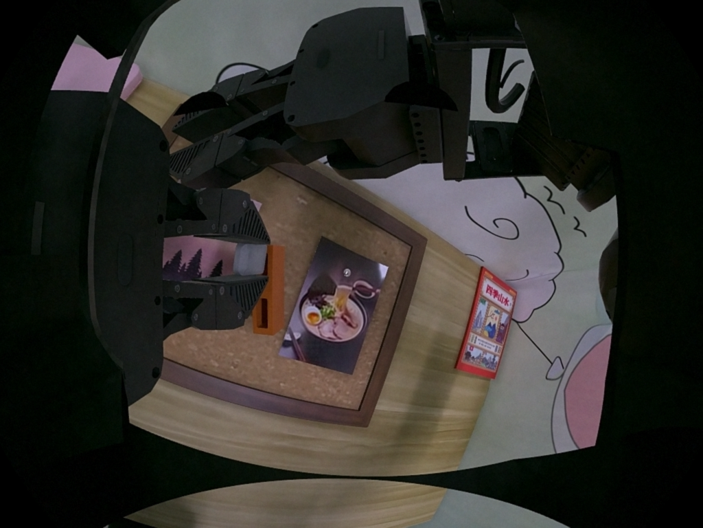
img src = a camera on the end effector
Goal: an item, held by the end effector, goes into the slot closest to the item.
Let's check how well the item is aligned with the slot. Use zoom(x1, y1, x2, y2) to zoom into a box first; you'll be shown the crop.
zoom(220, 210, 320, 310)
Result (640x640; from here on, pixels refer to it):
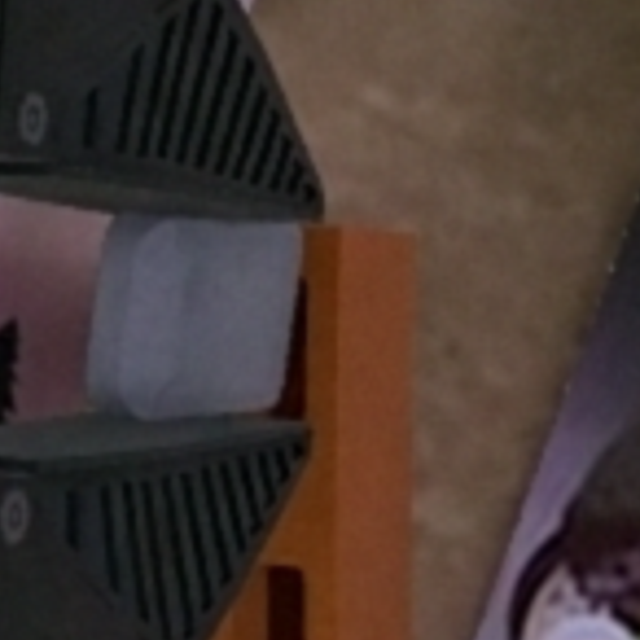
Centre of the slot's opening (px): (268, 375)
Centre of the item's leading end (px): (264, 311)
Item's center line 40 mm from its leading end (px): (134, 316)
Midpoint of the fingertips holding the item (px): (213, 317)
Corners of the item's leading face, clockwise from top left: (247, 220), (308, 230), (282, 402), (222, 390)
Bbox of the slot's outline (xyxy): [231, 275, 308, 476]
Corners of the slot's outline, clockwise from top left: (234, 275), (308, 276), (304, 476), (231, 472)
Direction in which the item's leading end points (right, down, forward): [0.06, -0.03, 1.00]
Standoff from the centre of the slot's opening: 0.2 mm
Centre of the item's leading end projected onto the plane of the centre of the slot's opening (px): (265, 311)

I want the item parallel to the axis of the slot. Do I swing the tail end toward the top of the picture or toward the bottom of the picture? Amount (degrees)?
Up, 0.7 degrees

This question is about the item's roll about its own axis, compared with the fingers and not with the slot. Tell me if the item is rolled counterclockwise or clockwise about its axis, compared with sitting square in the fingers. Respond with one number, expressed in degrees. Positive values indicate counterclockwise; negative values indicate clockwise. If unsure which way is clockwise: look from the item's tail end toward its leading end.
-6.8

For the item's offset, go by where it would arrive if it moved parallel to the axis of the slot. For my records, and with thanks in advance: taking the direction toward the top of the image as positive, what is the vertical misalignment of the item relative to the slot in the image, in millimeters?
+8.8 mm

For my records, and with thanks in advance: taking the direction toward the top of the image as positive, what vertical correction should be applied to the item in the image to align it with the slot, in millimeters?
-8.8 mm

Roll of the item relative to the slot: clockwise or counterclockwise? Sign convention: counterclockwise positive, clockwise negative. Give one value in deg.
-7.8

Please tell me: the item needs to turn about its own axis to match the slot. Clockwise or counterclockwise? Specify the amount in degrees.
Counterclockwise, 7.8 degrees
